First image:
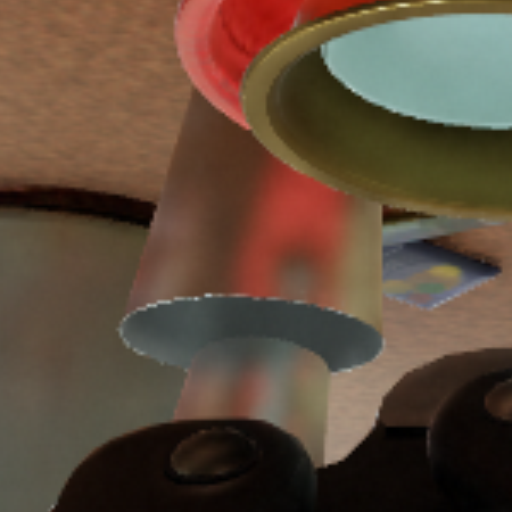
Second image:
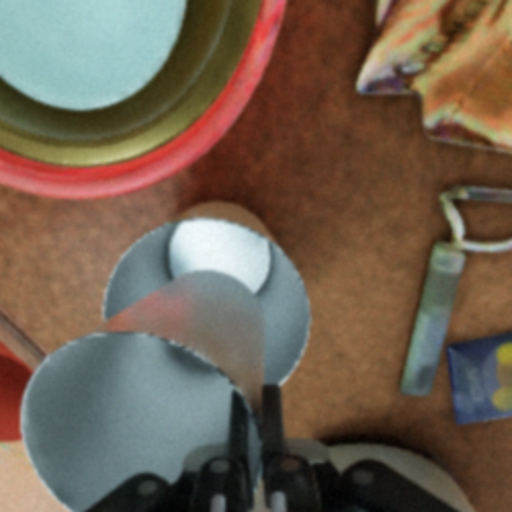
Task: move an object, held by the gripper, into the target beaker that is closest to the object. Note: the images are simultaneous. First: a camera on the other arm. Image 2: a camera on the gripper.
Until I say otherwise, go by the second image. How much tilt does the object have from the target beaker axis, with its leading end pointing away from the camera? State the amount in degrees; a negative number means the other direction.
+1
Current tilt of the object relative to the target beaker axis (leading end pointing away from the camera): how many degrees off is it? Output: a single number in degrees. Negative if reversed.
+1
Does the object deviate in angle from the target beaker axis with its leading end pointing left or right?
right
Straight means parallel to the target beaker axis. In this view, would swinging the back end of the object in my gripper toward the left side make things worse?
Yes
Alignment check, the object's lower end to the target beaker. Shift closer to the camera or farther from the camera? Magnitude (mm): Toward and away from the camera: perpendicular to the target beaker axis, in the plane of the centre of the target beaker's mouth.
farther, 5 mm
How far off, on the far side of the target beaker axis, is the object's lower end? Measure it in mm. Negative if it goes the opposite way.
-5
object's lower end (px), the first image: (262, 362)
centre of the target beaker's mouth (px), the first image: (253, 339)
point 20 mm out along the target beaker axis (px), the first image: (247, 384)
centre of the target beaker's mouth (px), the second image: (206, 324)
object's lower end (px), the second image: (210, 323)
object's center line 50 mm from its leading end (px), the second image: (188, 362)
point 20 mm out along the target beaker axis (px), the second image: (203, 339)
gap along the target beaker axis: 10 mm
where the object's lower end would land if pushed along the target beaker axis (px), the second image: (211, 316)
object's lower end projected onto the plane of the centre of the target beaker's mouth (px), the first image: (266, 339)
